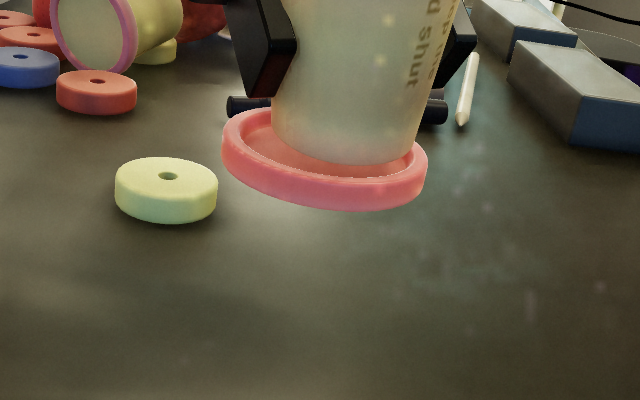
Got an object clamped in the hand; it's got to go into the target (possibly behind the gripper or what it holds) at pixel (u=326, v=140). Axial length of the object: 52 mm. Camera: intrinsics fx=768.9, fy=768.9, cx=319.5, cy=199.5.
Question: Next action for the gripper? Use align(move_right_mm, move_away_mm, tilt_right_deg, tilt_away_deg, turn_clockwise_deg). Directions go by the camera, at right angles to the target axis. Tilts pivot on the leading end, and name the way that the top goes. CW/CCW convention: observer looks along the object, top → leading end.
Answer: align(-3.6, 0.1, 1, 8, 0)
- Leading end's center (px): [342, 129]
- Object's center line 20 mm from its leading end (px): [354, 58]
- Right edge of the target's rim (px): [412, 155]
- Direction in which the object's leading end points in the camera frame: [-0.13, 0.83, 0.54]
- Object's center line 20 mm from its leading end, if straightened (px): [355, 54]
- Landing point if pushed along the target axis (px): [340, 142]
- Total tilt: 8°
